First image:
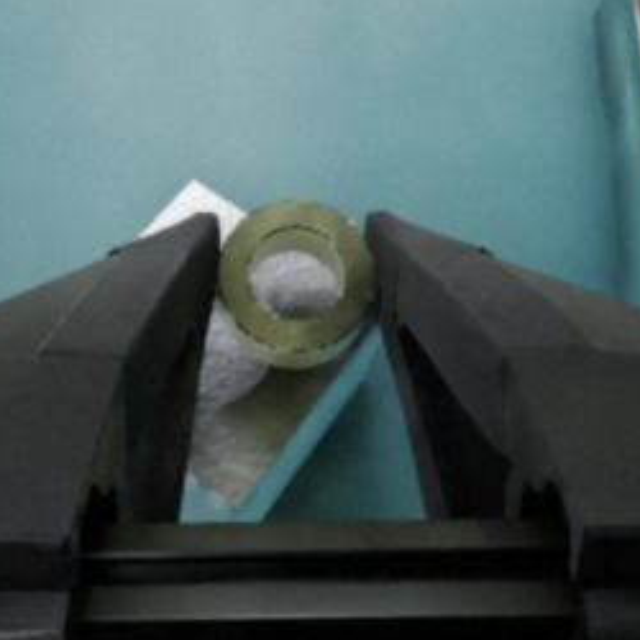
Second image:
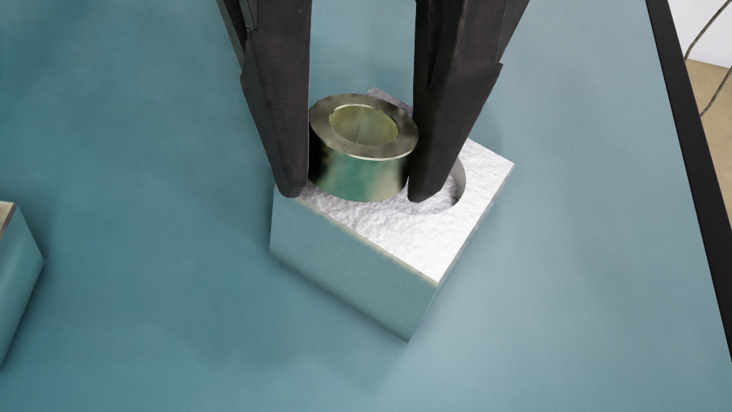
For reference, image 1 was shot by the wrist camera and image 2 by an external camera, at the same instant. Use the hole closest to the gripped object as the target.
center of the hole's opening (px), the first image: (197, 332)
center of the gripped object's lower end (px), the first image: (292, 294)
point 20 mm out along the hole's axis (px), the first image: (199, 274)
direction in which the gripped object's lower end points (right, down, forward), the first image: [-0.02, 0.39, 0.92]
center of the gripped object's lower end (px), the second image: (354, 167)
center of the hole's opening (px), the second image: (412, 170)
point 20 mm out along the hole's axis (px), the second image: (433, 112)
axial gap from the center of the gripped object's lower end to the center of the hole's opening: 5.7 mm
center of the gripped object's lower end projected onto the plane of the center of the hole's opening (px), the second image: (350, 182)
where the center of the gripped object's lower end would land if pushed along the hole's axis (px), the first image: (289, 310)

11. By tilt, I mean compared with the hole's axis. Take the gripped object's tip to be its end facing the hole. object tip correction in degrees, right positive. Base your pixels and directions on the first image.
-2

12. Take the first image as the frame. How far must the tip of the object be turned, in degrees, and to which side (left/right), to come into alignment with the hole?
2 degrees, left

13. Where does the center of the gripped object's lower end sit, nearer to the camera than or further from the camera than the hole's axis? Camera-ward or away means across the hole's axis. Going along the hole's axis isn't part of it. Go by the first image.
further

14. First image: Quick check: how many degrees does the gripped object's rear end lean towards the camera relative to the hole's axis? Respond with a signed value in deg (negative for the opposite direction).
12

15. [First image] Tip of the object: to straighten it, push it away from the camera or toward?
Toward
